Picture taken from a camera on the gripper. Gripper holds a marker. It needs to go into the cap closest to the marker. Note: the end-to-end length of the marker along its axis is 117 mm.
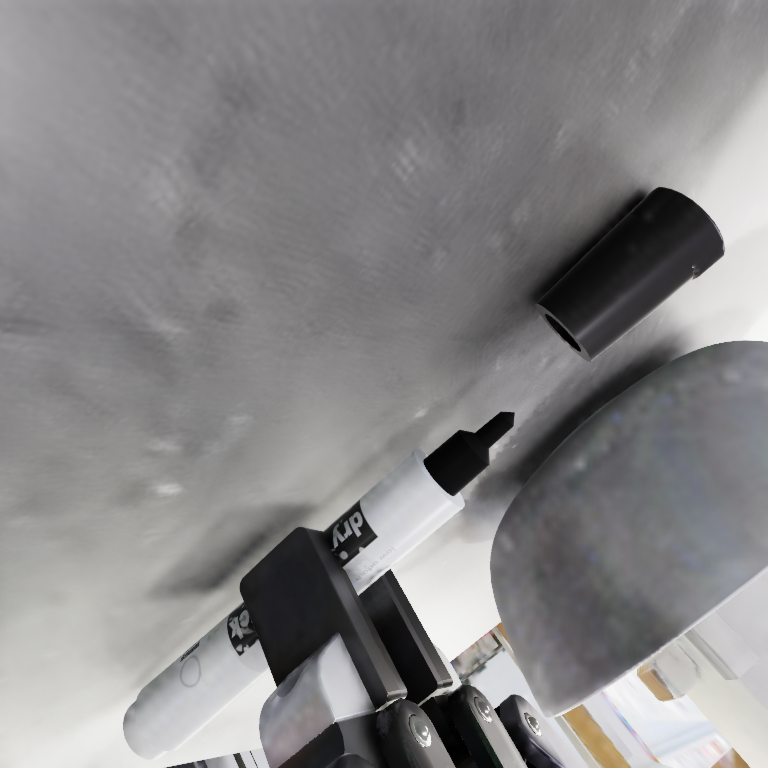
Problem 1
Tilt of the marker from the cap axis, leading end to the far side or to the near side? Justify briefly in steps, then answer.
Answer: Leading end at [514, 412]
50 mm back along its center line: [342, 561]
If it were straight, that would be at [339, 565]
The difference has a component of 5.0 px to the far side
At about 1.78 px/mm, that's 5.0 / 1.78 = 2.8 mm
Its tail end leans asin(2.8 / 50) = 3° that way, so its leading end points to the near side
Answer: Near side
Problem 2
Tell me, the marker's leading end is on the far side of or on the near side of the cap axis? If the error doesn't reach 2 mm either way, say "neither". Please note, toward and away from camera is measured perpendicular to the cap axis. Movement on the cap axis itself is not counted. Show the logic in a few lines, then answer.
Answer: Leading end at [514, 412], cap at [562, 332]
Gap along the axis ≈ 18.0 mm
Pushed straight in, it lands at [582, 353]
Its miss has a component of 0.3 px to the near side
Scale that way ≈ 0.74 px/mm
Offset = 0.3 / 0.74 = 0.4 mm
Answer: neither
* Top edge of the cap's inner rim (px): [544, 313]
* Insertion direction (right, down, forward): [0.73, -0.67, -0.13]
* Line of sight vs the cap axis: 82°
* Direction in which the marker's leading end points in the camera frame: [0.72, -0.67, -0.19]
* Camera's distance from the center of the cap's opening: 12.4 cm
